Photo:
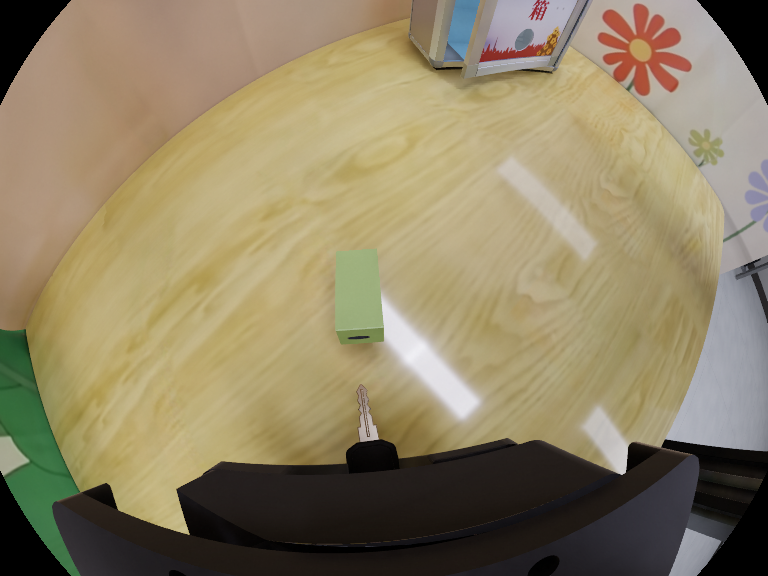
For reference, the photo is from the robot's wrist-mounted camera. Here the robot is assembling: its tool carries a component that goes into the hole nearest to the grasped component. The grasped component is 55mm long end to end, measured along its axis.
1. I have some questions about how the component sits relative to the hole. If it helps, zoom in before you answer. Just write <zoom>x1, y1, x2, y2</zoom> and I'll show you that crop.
<zoom>310, 290, 460, 440</zoom>
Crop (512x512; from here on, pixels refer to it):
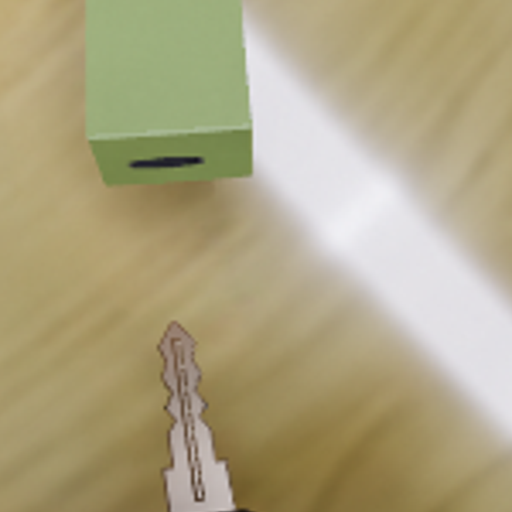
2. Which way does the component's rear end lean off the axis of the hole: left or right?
Right
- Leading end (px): [173, 322]
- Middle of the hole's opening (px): [166, 162]
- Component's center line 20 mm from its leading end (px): [197, 479]
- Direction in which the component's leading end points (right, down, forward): [-0.16, -0.85, 0.50]
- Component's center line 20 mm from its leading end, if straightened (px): [183, 479]
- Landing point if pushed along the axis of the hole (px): [165, 156]
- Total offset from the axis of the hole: 2 mm
